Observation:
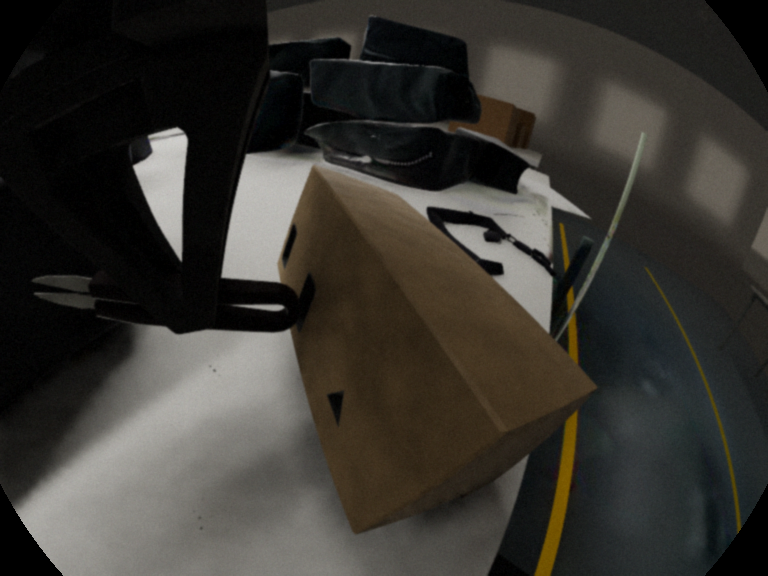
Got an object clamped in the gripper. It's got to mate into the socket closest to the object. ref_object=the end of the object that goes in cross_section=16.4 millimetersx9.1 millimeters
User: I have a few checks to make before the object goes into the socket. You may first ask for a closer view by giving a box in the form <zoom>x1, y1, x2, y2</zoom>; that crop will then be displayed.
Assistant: <zoom>190, 260, 330, 400</zoom>
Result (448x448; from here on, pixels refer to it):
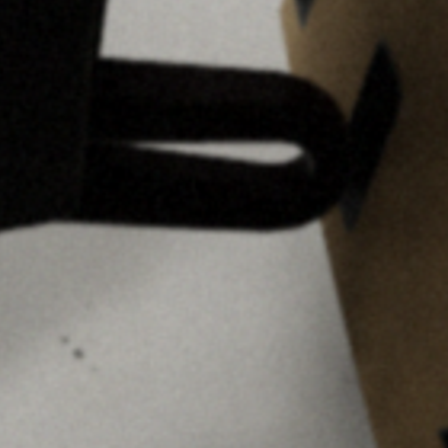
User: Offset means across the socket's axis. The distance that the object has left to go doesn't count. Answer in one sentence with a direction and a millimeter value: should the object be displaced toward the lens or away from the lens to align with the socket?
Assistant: It should be displaced 1.6 mm away from the lens.
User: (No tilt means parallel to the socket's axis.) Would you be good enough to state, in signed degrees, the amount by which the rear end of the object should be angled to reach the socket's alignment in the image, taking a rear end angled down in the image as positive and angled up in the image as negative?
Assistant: -4°
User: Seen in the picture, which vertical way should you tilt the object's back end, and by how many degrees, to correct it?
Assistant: Up, 4°
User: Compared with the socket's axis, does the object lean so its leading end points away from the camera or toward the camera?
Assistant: Toward
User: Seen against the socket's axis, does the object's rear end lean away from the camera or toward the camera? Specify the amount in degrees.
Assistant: Away, 8°
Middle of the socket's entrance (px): (364, 136)
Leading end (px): (350, 157)
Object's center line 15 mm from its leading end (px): (209, 149)
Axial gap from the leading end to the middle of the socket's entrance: 1.9 mm
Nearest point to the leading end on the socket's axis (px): (348, 134)
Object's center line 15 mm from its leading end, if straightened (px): (212, 139)
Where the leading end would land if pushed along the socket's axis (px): (366, 159)
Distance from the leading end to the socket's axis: 2.9 mm
